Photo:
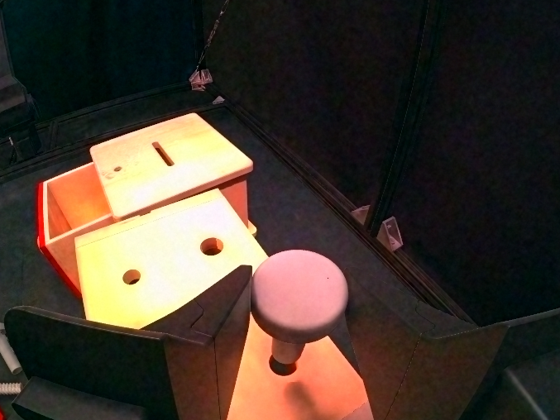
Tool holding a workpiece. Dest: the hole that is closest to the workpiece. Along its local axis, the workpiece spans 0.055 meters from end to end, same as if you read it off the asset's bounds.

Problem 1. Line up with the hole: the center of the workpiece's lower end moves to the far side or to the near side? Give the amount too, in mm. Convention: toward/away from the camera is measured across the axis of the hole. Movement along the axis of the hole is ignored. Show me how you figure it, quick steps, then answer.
Bottom at [286, 350], hole at [283, 362]
Gap along the axis ≈ 25.7 mm
Pushed straight in, it lands at [283, 367]
Its miss has a component of 5.2 px to the near side
Scale that way ≈ 1.7 px/mm
Offset = 5.2 / 1.7 = 3.1 mm
So: Far side, 3.1 mm

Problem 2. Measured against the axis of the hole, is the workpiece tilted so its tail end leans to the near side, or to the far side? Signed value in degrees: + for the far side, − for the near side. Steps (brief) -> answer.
If it were straight, the workpiece would be seen about 22° from end-on
It's seen about 23° from end-on
Its tail end leans 23 - 22 = 1° to the far side, so its bottom points to the near side
So: 1

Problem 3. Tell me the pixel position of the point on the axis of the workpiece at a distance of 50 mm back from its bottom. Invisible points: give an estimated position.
[298, 293]

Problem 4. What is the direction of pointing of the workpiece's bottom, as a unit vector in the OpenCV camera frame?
[-0.01, 0.78, 0.63]

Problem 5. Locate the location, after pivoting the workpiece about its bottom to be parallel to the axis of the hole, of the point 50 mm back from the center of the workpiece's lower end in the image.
[297, 296]

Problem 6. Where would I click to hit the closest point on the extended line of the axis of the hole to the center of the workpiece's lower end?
[287, 344]
